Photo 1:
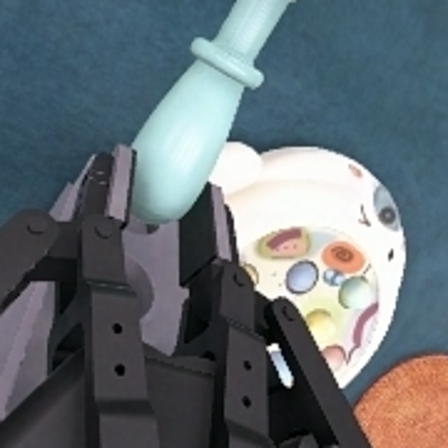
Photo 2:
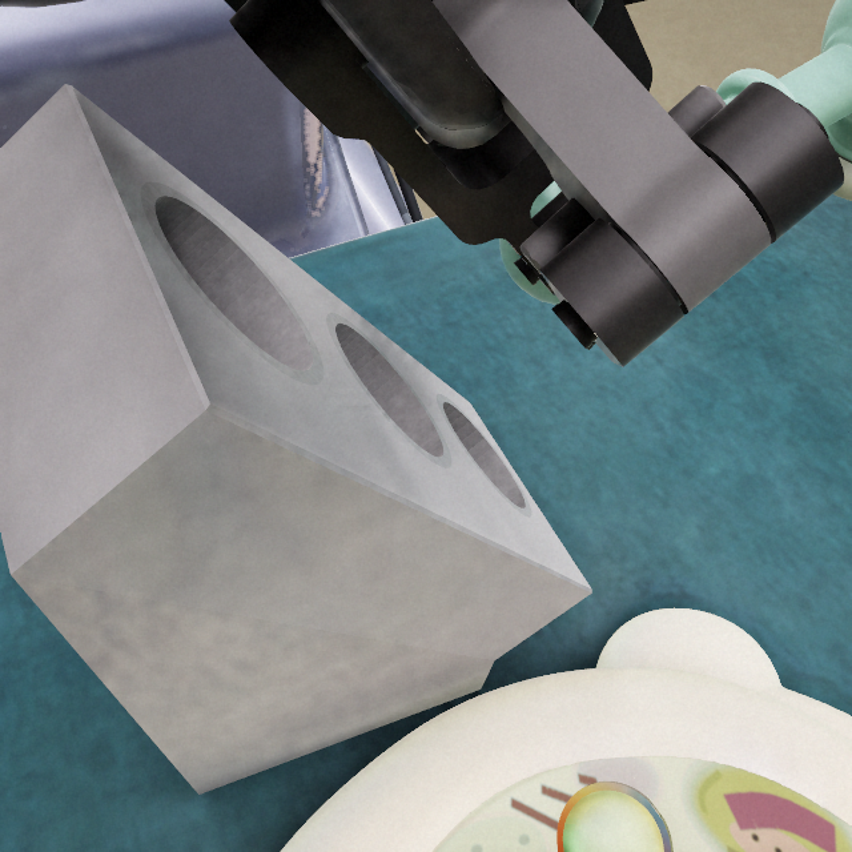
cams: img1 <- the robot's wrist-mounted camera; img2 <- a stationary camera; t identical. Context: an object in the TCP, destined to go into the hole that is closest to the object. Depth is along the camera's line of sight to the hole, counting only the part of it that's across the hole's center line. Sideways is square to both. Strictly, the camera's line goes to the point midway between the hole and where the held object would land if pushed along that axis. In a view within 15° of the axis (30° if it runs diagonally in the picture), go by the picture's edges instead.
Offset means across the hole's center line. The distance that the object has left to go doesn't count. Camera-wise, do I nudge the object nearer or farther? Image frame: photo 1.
nearer
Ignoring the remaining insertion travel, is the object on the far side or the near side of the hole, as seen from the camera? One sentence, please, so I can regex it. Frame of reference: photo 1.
It is on the far side.
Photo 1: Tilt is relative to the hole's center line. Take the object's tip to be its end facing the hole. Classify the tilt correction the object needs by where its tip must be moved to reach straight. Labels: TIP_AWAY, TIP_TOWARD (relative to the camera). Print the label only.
TIP_AWAY
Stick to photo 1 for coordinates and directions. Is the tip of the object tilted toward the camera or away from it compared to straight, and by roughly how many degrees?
Toward the camera, 17°
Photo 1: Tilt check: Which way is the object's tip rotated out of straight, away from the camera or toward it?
The tip is rotated 17° toward the camera.
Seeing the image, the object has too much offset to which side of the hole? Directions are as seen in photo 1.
The left
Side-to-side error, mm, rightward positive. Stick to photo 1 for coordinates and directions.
-13 mm
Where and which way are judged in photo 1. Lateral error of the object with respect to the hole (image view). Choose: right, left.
Left
